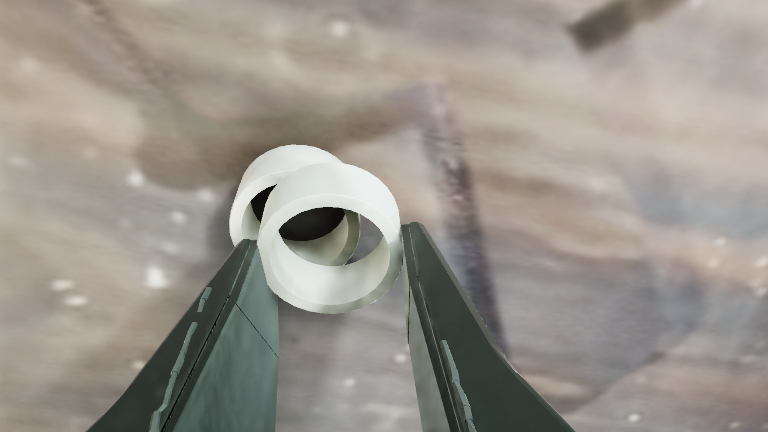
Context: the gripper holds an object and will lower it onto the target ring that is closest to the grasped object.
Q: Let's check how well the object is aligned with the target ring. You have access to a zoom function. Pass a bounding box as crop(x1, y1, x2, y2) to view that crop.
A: crop(110, 0, 500, 390)
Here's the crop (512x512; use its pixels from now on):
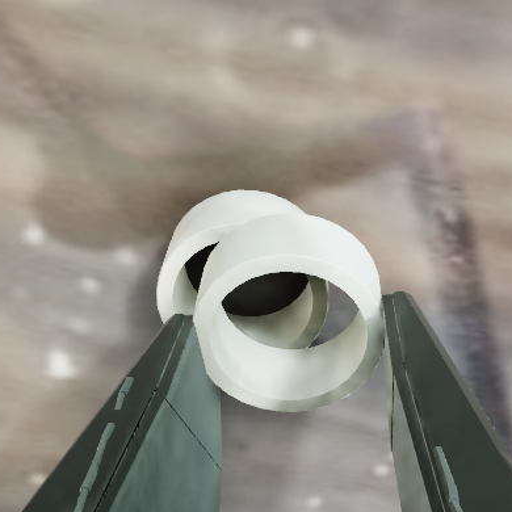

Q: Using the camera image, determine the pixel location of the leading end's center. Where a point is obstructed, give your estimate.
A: [291, 291]

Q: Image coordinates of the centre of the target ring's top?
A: [243, 301]

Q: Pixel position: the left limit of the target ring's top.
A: [155, 293]

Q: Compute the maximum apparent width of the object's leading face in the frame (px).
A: 178 px

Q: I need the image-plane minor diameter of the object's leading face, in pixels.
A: 149 px

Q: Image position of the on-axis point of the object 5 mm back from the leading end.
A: [290, 314]

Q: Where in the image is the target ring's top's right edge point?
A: [329, 309]

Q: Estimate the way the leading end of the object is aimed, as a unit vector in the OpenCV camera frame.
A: [-0.04, -0.53, 0.85]

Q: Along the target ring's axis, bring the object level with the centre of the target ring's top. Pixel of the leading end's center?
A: [291, 281]

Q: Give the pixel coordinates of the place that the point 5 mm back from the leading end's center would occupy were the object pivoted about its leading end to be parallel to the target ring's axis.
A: [290, 313]

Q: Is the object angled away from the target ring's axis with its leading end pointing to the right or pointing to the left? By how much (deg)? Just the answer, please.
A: 0°

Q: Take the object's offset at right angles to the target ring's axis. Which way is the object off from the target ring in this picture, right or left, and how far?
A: Right, 6 mm

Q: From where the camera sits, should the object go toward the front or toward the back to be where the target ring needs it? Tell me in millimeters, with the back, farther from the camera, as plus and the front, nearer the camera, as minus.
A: +4 mm

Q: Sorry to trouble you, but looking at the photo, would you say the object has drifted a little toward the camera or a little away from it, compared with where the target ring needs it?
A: toward
